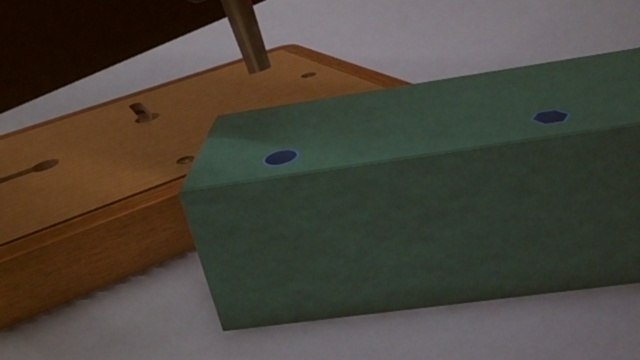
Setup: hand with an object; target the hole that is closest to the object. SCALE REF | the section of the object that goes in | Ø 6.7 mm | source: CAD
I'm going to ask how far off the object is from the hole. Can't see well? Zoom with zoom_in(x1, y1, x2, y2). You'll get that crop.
zoom_in(170, 0, 430, 260)
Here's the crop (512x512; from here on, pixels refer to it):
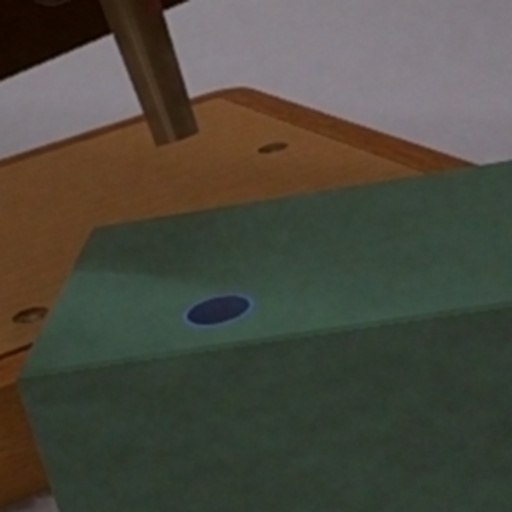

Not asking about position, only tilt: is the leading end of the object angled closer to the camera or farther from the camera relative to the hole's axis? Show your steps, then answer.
If it were straight, the object would be seen about 74° from end-on
It's seen about 85° from end-on
Its tail end leans 85 - 74 = 11° farther from the camera, so its leading end points closer to the camera
So: closer
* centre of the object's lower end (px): [177, 139]
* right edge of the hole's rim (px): [249, 302]
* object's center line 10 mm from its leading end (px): [147, 49]
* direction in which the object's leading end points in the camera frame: [0.30, 0.91, 0.27]
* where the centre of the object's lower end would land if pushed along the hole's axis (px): [217, 309]
